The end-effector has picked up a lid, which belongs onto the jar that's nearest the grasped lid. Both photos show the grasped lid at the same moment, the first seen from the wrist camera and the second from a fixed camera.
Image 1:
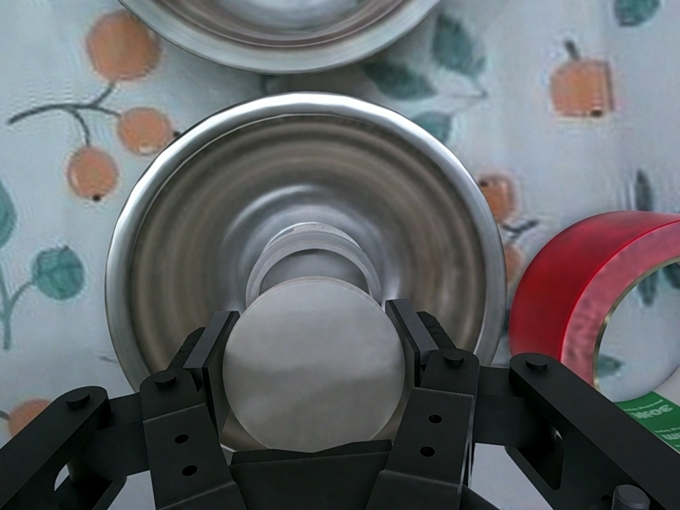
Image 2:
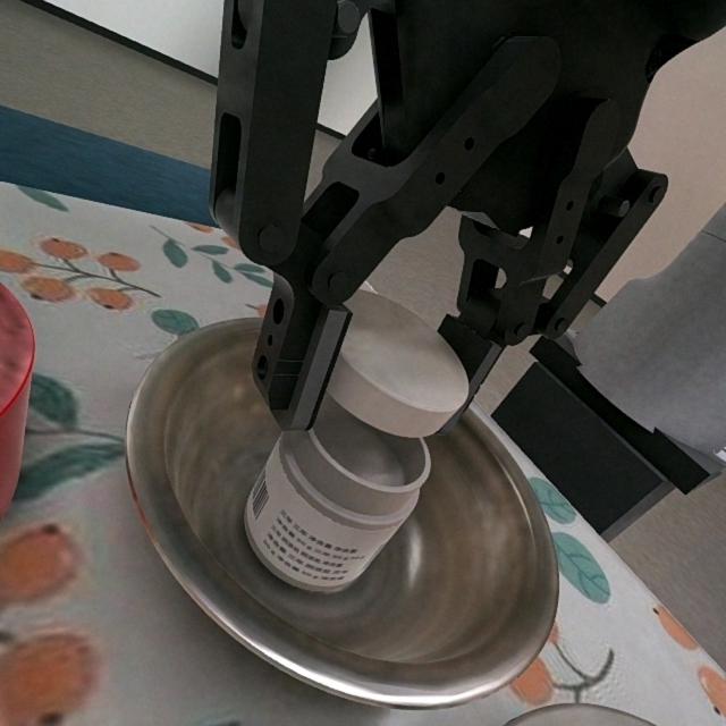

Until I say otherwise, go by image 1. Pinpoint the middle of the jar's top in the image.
(314, 307)
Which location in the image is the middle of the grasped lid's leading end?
(314, 359)
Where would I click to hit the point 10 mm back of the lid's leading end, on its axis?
(314, 368)
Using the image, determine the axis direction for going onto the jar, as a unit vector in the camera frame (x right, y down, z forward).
[-0.07, -0.14, 0.99]
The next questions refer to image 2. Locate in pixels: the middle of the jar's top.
(370, 434)
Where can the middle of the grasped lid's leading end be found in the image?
(378, 371)
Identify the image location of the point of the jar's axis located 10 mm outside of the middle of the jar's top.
(385, 410)
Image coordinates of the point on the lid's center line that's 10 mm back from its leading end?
(395, 348)
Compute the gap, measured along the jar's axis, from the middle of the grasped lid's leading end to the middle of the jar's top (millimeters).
14.9 mm
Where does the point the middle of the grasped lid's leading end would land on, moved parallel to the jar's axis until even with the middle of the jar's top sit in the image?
(357, 405)
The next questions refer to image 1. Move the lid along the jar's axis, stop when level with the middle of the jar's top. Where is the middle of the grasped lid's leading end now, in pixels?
(314, 343)
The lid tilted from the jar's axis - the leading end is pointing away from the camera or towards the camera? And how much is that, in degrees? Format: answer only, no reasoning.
Away, 5°
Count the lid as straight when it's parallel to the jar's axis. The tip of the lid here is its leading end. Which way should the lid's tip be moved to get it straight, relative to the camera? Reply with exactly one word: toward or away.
toward
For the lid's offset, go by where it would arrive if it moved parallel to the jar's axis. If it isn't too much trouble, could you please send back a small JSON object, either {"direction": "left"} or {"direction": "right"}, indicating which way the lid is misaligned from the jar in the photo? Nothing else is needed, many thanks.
{"direction": "left"}
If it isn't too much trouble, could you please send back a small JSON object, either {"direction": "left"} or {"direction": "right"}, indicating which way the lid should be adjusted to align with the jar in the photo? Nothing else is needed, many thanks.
{"direction": "right"}
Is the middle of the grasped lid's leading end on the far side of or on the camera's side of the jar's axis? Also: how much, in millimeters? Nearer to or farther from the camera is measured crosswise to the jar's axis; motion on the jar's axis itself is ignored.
Far side, 12.3 mm
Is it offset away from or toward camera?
Away
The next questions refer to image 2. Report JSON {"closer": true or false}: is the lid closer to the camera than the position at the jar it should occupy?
{"closer": false}
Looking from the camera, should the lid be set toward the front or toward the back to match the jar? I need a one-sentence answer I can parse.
It should be set toward the front.
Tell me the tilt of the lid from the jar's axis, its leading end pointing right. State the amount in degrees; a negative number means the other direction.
-5
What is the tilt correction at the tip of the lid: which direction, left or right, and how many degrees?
Right, 5°
